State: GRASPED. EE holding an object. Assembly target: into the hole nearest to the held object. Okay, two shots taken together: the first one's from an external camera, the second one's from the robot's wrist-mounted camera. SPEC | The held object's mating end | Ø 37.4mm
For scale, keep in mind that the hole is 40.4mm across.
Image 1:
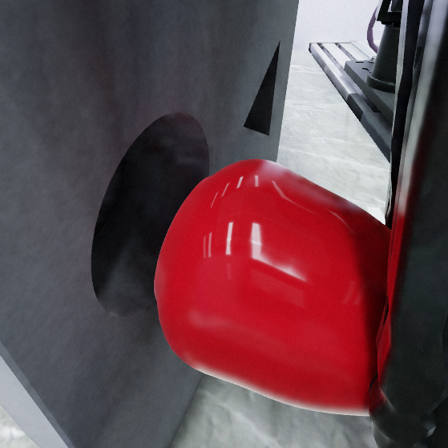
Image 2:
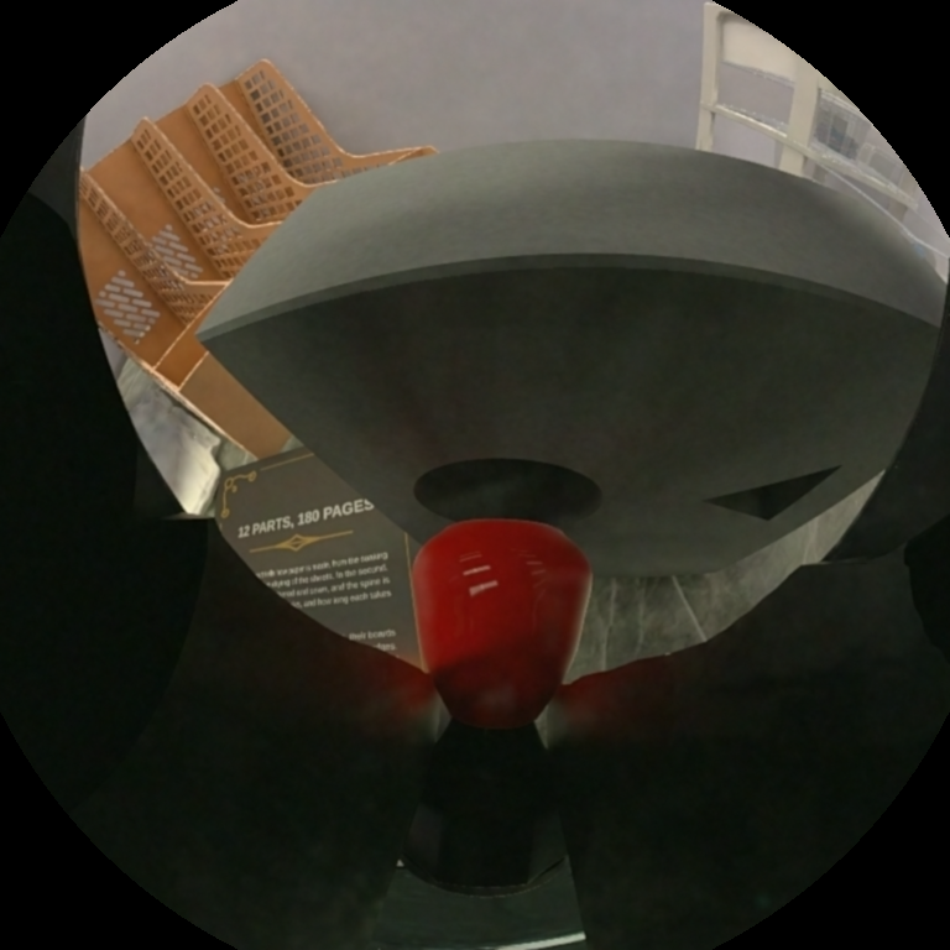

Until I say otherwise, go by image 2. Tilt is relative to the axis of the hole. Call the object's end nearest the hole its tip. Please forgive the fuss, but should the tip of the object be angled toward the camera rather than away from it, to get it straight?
No

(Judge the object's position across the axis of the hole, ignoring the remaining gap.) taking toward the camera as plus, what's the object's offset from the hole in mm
-2.9 mm

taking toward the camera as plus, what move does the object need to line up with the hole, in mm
+2.9 mm

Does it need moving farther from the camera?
No.
